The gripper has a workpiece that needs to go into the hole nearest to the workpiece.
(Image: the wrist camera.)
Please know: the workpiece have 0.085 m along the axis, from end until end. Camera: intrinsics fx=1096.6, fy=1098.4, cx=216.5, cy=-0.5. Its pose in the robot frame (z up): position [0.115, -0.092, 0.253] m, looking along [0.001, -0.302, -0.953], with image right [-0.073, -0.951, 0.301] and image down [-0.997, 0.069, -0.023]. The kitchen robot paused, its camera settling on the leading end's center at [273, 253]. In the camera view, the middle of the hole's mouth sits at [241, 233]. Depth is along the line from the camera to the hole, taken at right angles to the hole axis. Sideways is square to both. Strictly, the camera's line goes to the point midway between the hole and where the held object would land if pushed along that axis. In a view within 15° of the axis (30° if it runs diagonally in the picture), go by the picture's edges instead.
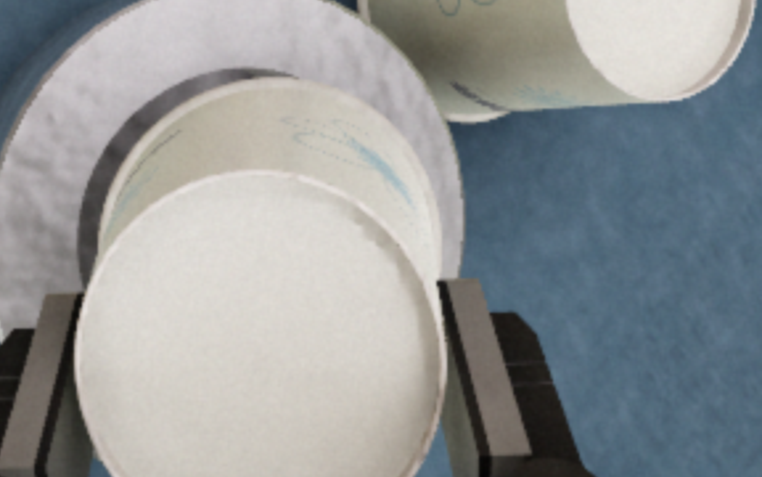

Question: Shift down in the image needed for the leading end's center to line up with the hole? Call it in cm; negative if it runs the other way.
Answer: -0.04

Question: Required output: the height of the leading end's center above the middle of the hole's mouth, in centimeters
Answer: 1.78 cm

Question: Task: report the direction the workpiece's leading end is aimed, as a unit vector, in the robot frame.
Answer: [-0.05, -0.36, -0.93]

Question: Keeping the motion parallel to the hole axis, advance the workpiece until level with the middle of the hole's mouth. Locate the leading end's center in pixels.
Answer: [246, 238]

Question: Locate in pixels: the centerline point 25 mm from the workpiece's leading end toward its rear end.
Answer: [271, 276]

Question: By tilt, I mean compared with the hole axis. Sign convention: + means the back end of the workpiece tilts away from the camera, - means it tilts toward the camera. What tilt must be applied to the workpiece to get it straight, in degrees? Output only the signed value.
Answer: +19

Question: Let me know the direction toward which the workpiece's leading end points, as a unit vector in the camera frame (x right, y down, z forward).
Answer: [0.06, 0.05, 1.00]

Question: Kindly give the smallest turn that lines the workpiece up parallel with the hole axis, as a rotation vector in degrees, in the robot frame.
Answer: [21, -3, 0]

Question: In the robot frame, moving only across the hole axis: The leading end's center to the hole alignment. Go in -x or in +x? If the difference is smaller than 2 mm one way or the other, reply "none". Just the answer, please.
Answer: none

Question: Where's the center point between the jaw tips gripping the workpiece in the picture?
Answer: [263, 342]

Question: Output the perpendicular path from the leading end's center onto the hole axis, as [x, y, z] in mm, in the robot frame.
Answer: [1.3, 1.1, 0.0]

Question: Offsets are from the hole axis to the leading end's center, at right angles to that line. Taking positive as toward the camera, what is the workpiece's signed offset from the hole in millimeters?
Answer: -1.6 mm

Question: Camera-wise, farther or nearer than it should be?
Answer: Farther

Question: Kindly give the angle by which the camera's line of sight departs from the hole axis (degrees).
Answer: 21°
